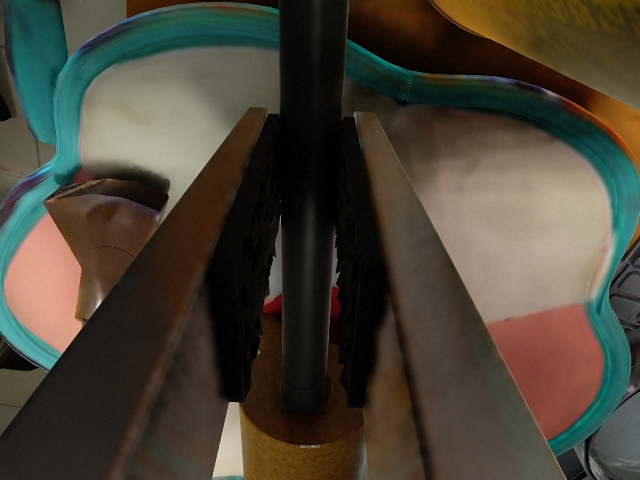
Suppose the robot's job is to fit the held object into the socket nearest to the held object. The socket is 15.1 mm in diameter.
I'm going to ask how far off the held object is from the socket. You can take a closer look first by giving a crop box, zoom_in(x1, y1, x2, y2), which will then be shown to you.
zoom_in(190, 290, 380, 480)
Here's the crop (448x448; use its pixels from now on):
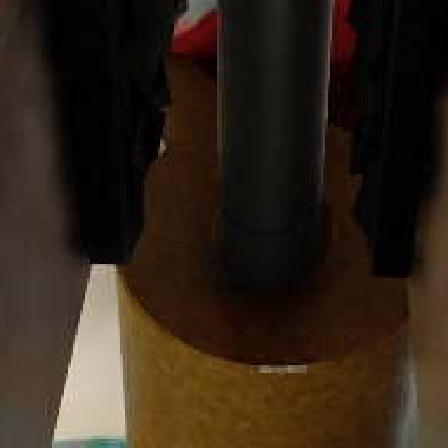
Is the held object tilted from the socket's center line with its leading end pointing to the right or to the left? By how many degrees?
right, 1 degree
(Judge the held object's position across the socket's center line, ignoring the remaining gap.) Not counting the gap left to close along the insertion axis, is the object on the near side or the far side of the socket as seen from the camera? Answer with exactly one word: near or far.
near
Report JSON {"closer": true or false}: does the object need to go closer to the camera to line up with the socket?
{"closer": false}
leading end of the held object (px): (268, 250)
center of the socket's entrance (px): (275, 225)
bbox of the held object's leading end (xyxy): [219, 211, 318, 293]
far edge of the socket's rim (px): (277, 178)
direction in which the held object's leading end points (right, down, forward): [-0.04, 0.84, 0.54]
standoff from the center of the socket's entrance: 1 mm
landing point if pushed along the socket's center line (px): (268, 256)
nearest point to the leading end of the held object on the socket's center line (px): (275, 219)
